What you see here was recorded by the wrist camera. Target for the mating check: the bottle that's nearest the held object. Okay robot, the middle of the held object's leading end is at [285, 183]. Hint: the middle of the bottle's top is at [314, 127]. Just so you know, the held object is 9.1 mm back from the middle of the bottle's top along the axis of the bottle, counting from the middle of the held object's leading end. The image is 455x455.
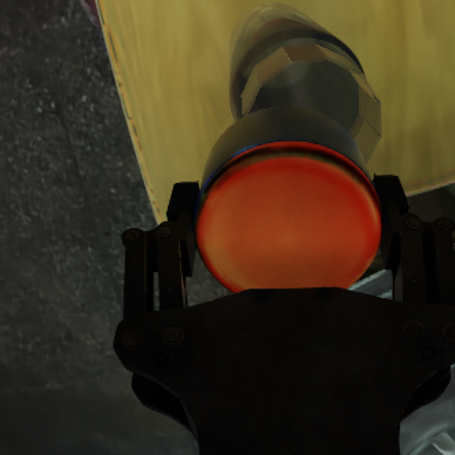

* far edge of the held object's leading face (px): [309, 248]
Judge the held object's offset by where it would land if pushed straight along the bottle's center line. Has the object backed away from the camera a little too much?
Yes
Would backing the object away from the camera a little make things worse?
Yes
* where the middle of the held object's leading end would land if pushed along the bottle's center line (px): [282, 173]
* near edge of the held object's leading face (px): [257, 109]
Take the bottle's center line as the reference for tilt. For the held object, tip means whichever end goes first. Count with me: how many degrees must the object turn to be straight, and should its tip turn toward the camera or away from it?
2 degrees, toward the camera.
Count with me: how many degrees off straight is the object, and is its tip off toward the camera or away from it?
2 degrees, away from the camera.
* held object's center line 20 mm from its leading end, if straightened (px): [291, 207]
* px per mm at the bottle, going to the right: 2.5
